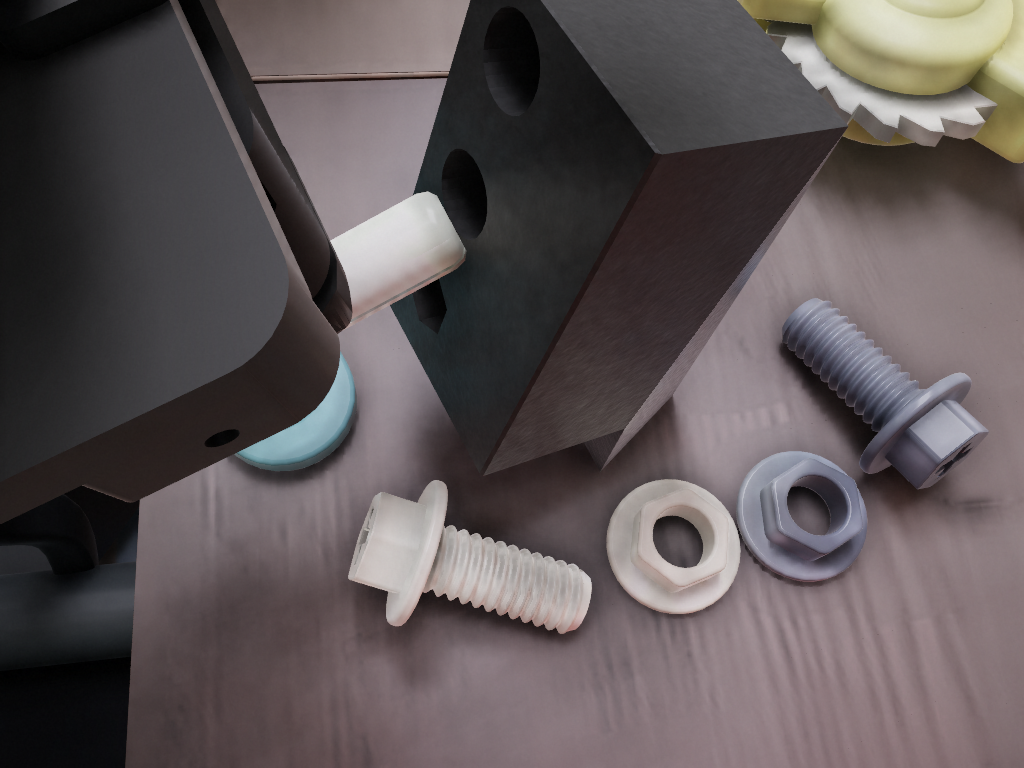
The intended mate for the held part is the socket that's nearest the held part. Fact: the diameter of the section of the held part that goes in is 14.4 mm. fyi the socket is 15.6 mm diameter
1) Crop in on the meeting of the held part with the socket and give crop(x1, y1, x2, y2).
crop(260, 40, 530, 310)
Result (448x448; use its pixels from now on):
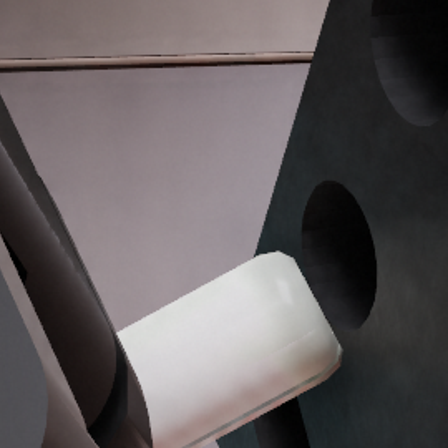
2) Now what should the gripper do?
Tilt the held part's tail end 19° up in the image and 28° closer to the camera, pivoting on its leading end. Move the held part 4.5 mm up in the image. Then push it straight in.
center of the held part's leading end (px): (318, 304)
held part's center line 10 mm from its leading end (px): (234, 350)
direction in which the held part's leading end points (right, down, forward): [0.88, -0.47, -0.03]
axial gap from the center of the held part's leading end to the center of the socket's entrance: 3.1 mm
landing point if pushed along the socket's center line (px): (343, 300)
